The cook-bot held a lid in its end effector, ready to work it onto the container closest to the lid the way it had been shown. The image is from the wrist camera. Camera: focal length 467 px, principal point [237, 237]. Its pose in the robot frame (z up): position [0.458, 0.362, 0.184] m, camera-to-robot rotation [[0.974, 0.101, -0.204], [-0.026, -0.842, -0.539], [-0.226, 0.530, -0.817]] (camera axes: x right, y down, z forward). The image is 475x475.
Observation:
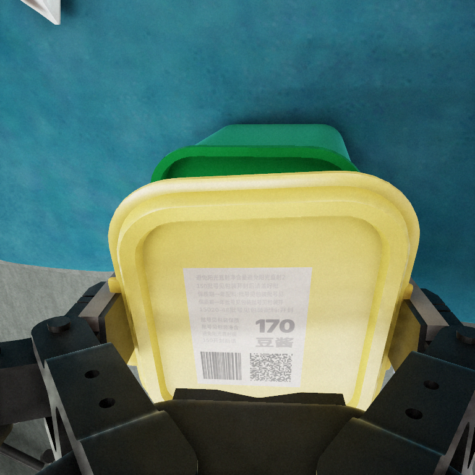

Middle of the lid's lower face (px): [257, 319]
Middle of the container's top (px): [254, 270]
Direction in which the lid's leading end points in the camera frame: [0.05, -0.61, 0.79]
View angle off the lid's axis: 48°
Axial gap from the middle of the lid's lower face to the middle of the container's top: 34.4 mm
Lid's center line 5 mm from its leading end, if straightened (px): [254, 331]
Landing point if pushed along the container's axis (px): [276, 252]
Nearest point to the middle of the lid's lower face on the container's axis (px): [231, 338]

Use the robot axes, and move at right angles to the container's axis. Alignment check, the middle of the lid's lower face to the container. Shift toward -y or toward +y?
-y

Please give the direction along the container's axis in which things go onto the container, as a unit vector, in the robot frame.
[0.00, 0.00, -1.00]

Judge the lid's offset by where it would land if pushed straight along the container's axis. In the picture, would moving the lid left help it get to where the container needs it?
Yes

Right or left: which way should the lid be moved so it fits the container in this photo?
left

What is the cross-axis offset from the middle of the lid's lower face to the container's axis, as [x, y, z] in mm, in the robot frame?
[-8.0, -8.9, 0.0]

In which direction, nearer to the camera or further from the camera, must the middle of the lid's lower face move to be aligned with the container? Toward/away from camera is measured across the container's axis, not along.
Further

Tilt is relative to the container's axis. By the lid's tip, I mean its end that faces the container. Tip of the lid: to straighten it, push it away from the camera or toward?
Away

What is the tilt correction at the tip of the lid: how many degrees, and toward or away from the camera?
3° away from the camera
